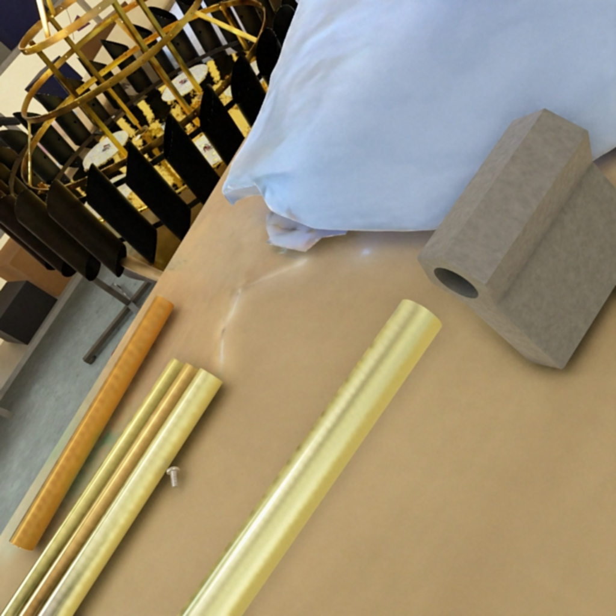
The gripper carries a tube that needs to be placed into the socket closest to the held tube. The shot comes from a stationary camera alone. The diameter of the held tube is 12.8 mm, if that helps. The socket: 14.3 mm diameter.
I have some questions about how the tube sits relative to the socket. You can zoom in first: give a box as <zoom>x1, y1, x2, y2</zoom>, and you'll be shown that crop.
<zoom>240, 180, 570, 510</zoom>
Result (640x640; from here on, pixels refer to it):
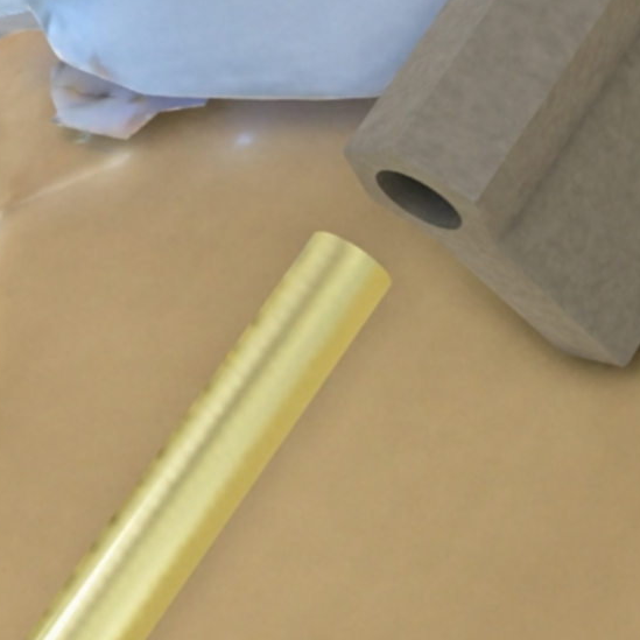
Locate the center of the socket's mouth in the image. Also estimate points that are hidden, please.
[418, 200]
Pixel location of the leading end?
[352, 259]
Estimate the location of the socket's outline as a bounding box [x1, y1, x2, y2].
[375, 170, 462, 229]
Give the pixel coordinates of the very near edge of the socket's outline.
[428, 186]
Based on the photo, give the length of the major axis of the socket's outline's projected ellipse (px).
100 px
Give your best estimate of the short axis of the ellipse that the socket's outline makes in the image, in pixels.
33 px
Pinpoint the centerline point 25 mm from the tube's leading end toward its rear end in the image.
[250, 403]
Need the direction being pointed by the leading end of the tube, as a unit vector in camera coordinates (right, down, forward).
[0.59, -0.79, 0.17]
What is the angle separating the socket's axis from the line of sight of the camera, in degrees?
71°
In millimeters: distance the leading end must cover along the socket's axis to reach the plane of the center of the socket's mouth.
14 mm
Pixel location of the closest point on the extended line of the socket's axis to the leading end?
[365, 277]
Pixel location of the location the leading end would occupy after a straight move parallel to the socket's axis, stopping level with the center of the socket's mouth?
[406, 180]
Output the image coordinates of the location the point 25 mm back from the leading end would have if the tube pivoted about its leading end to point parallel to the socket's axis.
[252, 405]
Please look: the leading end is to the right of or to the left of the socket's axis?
left
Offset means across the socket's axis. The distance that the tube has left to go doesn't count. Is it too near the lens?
Yes
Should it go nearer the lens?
No
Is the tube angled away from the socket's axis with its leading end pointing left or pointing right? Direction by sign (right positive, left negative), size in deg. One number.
1
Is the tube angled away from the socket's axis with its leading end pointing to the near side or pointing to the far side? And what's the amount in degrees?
far side, 1°
